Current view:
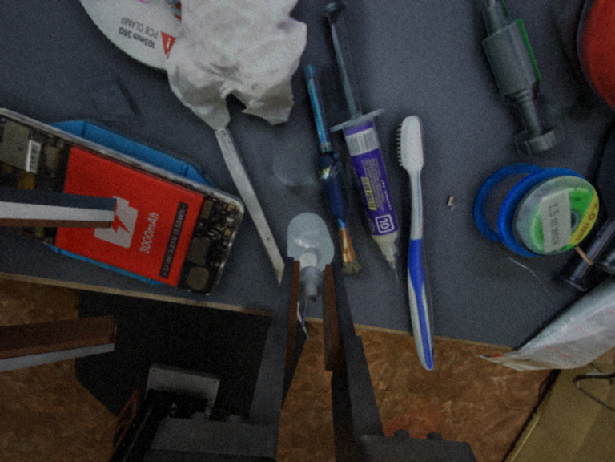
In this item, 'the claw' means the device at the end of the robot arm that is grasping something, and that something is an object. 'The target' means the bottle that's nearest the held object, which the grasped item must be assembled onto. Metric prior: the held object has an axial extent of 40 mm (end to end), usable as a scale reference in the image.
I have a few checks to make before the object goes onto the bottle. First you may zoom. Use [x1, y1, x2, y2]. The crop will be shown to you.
[250, 230, 360, 340]
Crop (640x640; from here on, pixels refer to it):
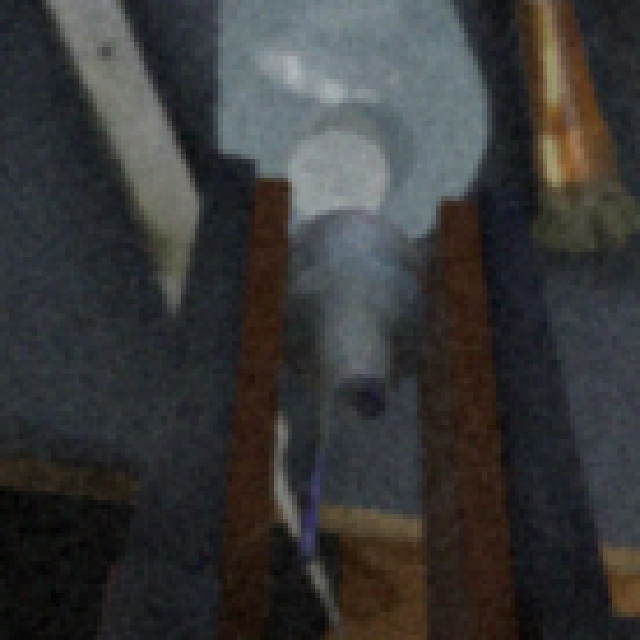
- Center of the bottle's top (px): (336, 179)
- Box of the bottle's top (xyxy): [284, 131, 388, 226]
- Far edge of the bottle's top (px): (342, 226)
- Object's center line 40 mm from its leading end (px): (373, 566)
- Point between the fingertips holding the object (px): (355, 255)
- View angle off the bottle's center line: 25°
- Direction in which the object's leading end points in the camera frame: [-0.03, -0.31, 0.95]
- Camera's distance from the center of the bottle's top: 15.9 cm
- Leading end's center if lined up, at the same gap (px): (344, 243)
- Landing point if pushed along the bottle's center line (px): (340, 211)
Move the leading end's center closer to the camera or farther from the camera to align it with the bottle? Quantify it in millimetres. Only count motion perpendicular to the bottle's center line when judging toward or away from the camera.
Closer, 3.3 mm
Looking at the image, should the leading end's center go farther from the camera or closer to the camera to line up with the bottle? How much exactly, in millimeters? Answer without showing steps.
Closer, 3.3 mm
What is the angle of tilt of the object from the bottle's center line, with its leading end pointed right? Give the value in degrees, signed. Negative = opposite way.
1
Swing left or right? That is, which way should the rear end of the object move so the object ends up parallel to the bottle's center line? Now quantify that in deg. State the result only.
Right, 1°
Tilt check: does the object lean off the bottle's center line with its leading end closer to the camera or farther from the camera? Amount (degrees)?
Farther, 1°
